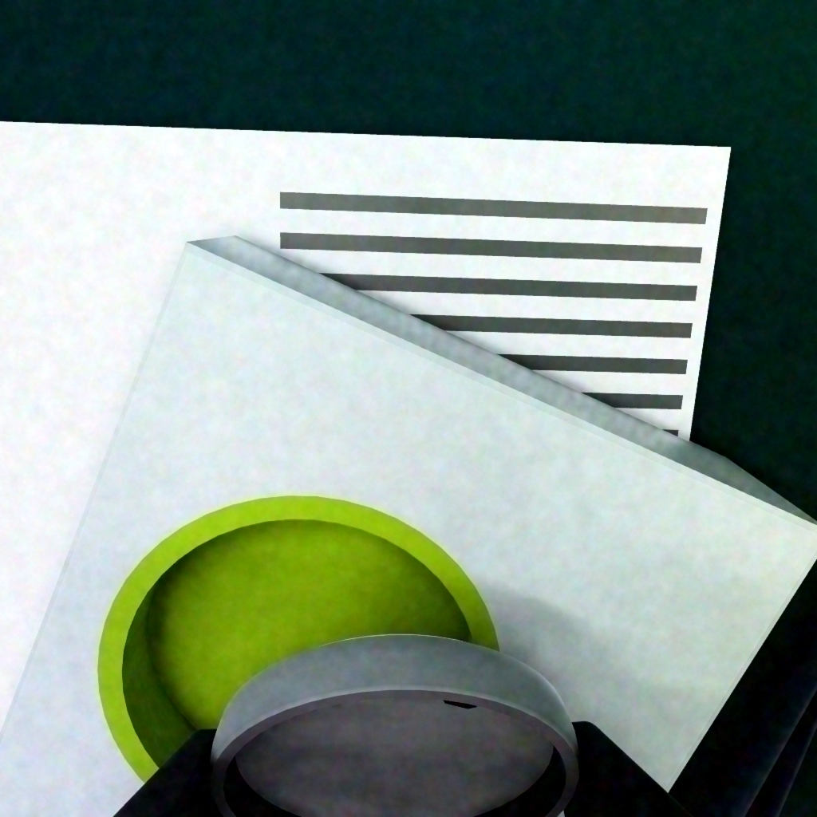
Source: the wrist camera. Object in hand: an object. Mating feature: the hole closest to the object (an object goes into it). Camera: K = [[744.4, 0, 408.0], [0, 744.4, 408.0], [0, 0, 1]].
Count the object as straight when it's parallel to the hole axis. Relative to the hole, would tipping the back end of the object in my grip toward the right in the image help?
No
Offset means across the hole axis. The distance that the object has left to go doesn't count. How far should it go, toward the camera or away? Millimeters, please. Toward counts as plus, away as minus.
-1.8 mm
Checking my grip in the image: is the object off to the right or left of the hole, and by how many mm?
Right, 13.9 mm
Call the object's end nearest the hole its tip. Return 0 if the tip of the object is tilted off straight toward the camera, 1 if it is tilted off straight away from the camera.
0
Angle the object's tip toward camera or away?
away
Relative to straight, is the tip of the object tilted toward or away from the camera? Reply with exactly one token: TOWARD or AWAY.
TOWARD
